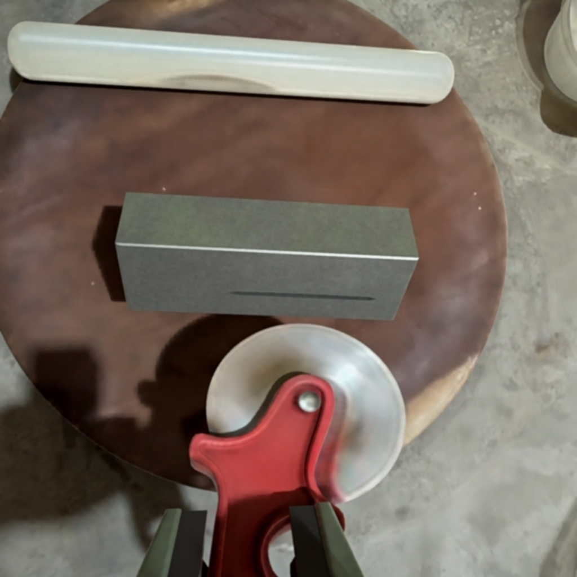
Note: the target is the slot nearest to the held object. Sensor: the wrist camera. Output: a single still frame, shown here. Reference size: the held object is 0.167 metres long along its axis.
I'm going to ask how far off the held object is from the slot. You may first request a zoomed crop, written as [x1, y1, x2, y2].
[150, 230, 450, 530]
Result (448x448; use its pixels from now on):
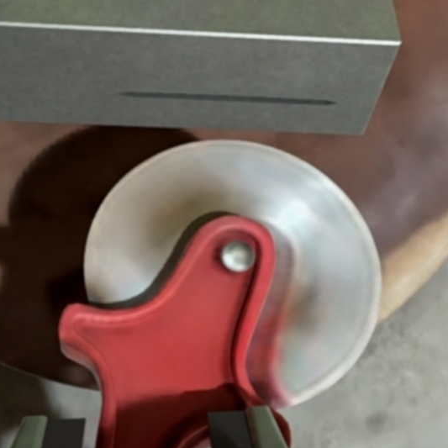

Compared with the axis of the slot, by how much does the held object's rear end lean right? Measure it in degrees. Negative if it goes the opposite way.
0

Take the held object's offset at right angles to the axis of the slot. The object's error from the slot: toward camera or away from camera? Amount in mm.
Away from camera, 1 mm.

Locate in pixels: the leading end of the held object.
(228, 140)

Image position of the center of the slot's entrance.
(228, 98)

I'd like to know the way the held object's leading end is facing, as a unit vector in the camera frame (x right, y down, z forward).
[-0.03, -0.78, 0.63]

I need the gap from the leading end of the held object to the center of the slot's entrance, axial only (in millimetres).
13 mm

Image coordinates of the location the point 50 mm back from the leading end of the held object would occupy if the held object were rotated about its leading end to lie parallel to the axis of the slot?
(237, 321)

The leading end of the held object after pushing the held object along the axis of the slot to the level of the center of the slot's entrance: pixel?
(226, 100)
